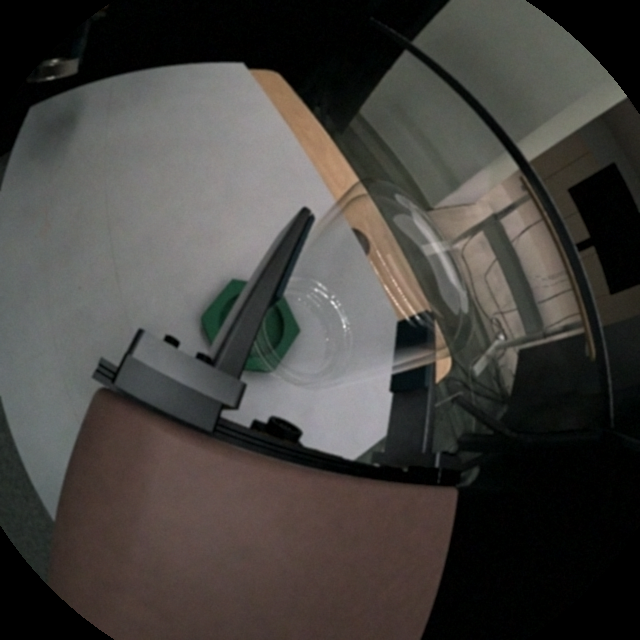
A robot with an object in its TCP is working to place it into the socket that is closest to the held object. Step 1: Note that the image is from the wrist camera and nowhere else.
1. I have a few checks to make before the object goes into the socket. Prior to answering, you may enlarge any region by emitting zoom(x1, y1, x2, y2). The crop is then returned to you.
zoom(130, 130, 510, 510)
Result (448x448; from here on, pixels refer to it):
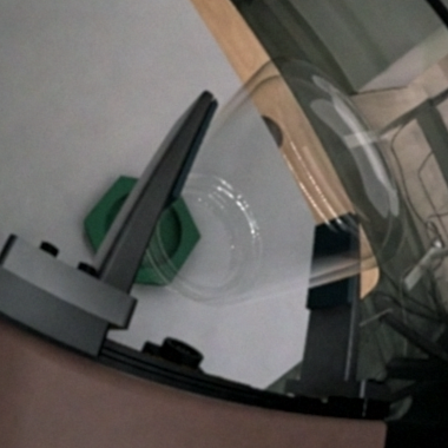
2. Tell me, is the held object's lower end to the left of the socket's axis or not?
No
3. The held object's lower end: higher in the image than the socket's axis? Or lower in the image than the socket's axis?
Lower
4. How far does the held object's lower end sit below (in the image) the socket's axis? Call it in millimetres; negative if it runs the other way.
28.7
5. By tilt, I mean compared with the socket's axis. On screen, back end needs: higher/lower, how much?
Lower, 7.7°
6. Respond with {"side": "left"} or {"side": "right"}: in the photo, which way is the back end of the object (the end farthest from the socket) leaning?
{"side": "right"}
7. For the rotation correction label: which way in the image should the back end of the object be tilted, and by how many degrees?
Left, 12.2°
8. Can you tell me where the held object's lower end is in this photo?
[189, 244]
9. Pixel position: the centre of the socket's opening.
[144, 228]
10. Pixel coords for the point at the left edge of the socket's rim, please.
[104, 224]
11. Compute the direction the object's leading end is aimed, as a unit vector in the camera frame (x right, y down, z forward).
[-0.59, 0.35, 0.73]
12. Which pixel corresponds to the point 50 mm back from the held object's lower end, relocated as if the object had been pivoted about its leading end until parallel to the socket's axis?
[228, 220]
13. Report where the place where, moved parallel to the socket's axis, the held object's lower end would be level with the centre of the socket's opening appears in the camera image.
[156, 265]
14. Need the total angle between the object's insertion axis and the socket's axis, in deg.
14.5°
